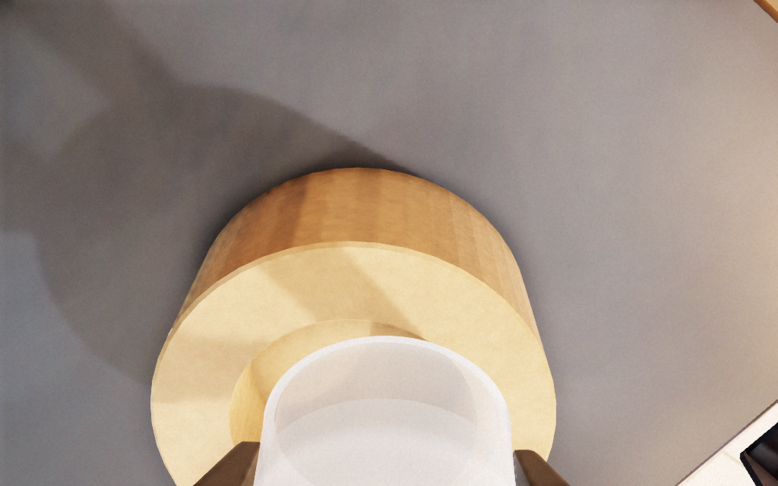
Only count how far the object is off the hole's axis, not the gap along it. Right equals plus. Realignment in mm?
-5 mm
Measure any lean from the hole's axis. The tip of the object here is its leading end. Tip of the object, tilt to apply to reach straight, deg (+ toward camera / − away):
-8°
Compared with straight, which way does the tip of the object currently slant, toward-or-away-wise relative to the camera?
Toward the camera
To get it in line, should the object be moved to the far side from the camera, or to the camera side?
To the far side from the camera, 7 mm.
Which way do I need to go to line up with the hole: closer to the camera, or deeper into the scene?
Deeper into the scene.
